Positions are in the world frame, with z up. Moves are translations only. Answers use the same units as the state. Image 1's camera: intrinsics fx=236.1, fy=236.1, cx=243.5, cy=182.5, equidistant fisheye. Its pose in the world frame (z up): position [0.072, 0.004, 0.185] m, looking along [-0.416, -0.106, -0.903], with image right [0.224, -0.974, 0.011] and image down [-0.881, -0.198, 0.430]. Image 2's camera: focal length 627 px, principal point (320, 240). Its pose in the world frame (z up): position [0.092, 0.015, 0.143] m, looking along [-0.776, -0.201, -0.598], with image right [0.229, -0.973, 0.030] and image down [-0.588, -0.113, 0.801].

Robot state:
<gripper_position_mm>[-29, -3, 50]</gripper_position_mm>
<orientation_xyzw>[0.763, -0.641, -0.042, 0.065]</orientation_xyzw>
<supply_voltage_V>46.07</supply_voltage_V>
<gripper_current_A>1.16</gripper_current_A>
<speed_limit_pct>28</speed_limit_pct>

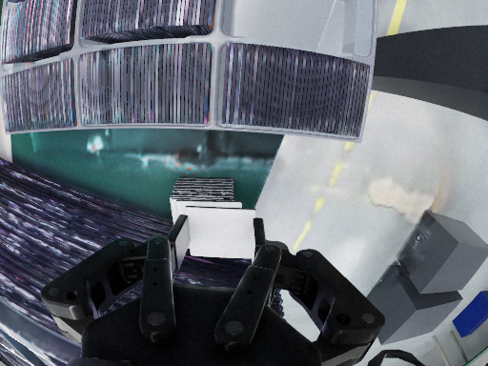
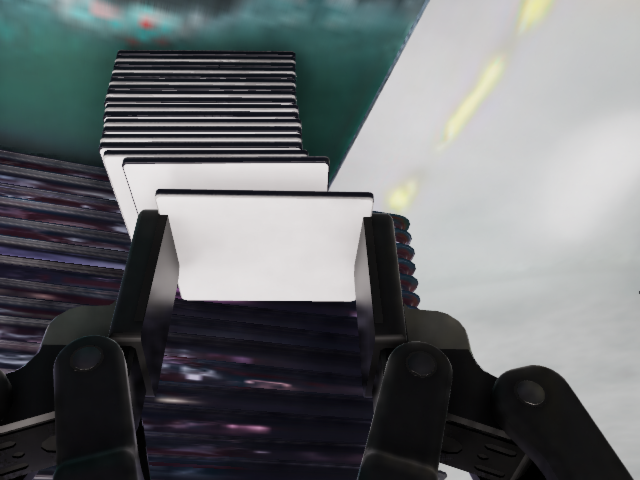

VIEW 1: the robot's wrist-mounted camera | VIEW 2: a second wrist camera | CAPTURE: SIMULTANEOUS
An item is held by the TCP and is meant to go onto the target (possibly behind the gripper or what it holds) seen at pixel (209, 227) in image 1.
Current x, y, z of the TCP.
[-29, -3, 50]
